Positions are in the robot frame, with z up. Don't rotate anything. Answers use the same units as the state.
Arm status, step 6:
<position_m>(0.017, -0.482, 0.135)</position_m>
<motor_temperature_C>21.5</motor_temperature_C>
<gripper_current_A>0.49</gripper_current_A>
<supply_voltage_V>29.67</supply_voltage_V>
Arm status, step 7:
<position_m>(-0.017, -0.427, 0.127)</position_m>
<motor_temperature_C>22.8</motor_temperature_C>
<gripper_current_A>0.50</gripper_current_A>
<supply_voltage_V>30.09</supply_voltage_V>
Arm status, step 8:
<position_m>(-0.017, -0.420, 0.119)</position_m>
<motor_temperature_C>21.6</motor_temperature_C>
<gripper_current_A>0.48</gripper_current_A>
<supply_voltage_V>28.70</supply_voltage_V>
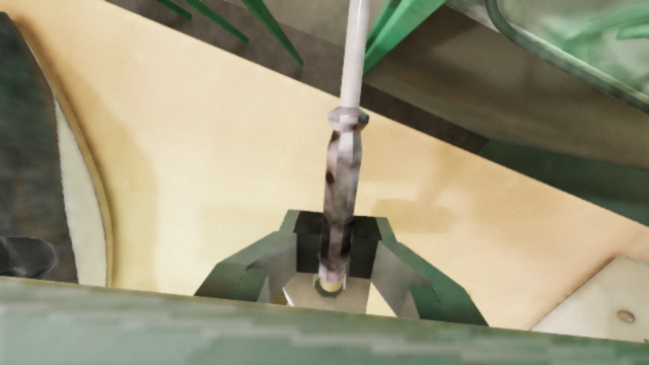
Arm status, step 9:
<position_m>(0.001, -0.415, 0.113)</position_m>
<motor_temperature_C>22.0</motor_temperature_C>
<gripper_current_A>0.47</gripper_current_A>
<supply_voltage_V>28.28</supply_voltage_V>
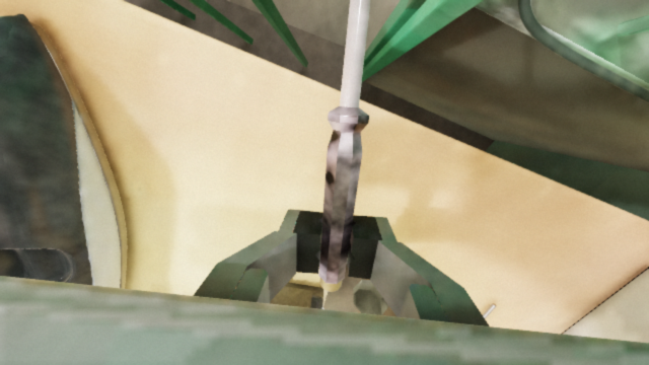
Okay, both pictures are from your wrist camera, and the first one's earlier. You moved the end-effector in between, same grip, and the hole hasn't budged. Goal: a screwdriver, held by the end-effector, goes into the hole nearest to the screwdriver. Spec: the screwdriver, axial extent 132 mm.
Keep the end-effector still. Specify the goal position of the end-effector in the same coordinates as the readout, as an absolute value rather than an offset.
(0.001, -0.415, 0.113)
